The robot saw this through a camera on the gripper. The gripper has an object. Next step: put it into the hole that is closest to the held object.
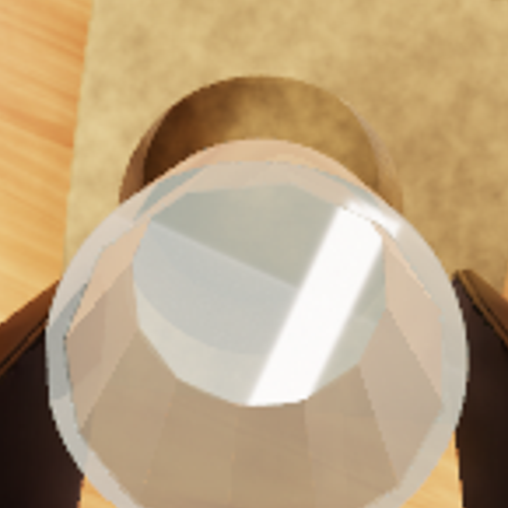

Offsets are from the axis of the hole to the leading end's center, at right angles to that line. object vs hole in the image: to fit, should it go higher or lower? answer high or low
high
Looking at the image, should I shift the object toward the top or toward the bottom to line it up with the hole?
Shift it toward the top of the image.
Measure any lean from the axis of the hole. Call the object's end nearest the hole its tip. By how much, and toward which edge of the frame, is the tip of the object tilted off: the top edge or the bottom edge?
4° toward the bottom edge
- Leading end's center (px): (259, 277)
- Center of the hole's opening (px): (261, 220)
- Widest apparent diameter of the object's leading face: 274 px
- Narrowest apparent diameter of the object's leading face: 266 px
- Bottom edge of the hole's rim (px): (262, 355)
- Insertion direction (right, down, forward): [-0.06, -0.16, 0.99]
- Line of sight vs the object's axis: 12°
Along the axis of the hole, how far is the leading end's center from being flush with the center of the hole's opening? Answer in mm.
Hard to tell from nearly end-on: roughly 0 to 9 mm. A side view would help.
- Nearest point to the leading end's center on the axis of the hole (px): (261, 225)
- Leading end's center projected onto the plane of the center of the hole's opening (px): (259, 270)
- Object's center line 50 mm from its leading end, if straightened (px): (260, 366)
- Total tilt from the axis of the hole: 4°
